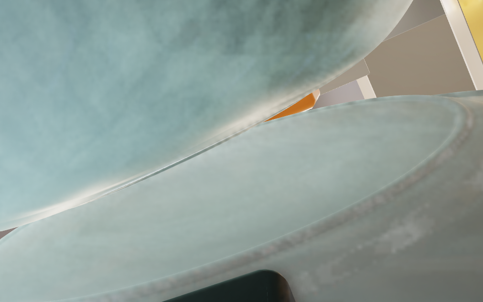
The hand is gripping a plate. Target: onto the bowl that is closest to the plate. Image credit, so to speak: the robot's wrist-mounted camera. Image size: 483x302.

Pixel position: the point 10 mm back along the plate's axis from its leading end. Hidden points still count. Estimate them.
(224, 210)
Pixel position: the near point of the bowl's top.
(192, 160)
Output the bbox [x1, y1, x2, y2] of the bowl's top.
[44, 80, 324, 216]
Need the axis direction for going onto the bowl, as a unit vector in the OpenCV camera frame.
[-0.42, -0.90, -0.13]
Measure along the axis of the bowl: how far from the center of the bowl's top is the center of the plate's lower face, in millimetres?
10 mm
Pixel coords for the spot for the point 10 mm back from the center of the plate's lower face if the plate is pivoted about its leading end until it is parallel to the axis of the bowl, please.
(228, 209)
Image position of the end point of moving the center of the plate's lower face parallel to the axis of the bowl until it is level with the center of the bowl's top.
(194, 139)
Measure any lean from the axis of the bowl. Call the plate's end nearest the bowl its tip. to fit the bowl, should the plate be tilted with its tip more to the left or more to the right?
left
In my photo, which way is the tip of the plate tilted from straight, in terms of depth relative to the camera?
Toward the camera
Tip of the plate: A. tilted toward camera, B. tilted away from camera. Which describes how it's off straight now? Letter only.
A
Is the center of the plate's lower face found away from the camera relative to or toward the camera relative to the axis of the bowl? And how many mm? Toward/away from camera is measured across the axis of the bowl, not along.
Unclear from this view: probably between 4 mm toward and 9 mm away. A closer look or another angle would help.
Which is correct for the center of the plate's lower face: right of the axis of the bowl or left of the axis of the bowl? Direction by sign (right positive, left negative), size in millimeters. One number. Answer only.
+2
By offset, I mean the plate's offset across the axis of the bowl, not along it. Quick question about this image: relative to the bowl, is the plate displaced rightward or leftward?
It's displaced rightward.
